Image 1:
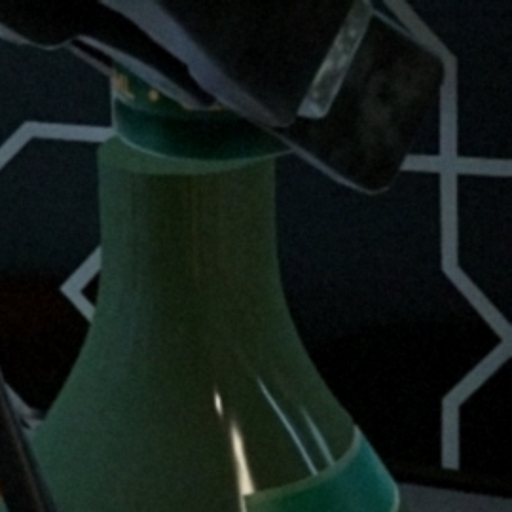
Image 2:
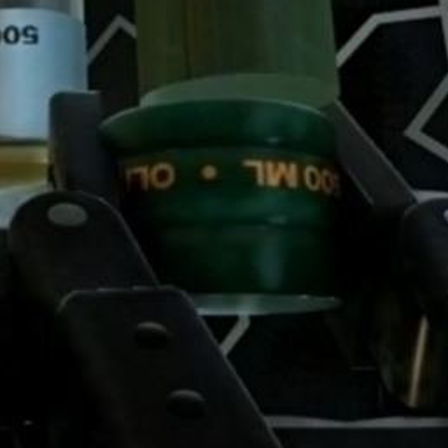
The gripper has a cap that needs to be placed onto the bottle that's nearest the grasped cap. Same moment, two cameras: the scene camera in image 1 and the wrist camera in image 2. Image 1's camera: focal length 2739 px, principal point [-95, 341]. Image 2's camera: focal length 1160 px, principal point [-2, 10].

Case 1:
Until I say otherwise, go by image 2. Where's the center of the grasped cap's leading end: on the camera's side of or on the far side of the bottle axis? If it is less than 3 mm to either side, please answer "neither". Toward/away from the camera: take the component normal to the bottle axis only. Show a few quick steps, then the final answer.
Image 2: leading end at [213, 125], bottle at [238, 99]
Image 1: leading end at [222, 130], bottle at [185, 148]
Let g be the gap along the axis, d the offset away from image 2's camera, and s the offset to the right in image 2
s ≈ -3.4 mm
In image 2 it looks 3.1 mm out along the axis: 0.97 g + 0.24 d = 3.1
In image 1 it looks 5.4 mm across the axis (right is positive): 0.64 d - 0.77 s = 5.4
Solving: g = 2.1 mm, d = 4.3 mm
So: Far side
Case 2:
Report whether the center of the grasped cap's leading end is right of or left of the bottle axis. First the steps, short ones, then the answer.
Leading end at [213, 125], bottle at [238, 99]
Gap along the axis ≈ 2.2 mm
Pushed straight on, it lands at [212, 109]
Its miss has a component of 26.9 px left
Scale that way ≈ 7.81 px/mm
Offset = 26.9 / 7.81 = 3.4 mm
So: Left
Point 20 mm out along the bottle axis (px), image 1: [181, 12]
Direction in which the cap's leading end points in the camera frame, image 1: [0.06, 0.93, 0.37]
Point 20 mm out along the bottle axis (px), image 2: [250, 258]
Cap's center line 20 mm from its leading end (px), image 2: [220, 280]
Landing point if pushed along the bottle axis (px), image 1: [223, 144]
